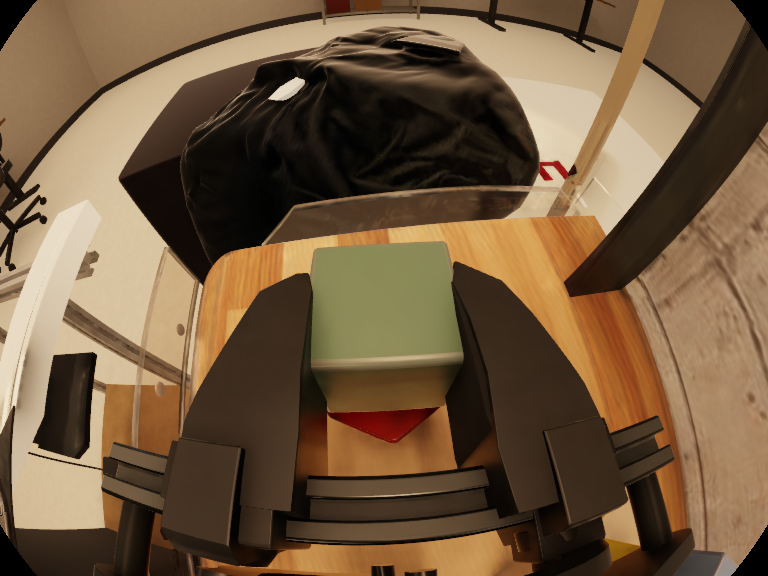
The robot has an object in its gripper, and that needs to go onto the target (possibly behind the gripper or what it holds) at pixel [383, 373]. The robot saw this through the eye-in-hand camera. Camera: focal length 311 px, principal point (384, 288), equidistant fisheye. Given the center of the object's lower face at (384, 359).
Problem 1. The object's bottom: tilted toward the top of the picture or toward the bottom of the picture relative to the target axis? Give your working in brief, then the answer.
Bottom at (384, 359)
20 mm back along its center line: (381, 318)
If it were straight, that would be at (382, 330)
The difference has a component of 12.6 px toward the top of the picture
At about 4.45 px/mm, that's 12.6 / 4.45 = 2.8 mm
Its top leans asin(2.8 / 20) = 8° that way, so its bottom points toward the bottom of the picture
Answer: down

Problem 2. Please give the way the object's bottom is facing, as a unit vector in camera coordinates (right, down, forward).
[0.03, 0.62, 0.78]

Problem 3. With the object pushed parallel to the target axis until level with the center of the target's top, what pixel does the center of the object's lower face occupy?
(385, 372)
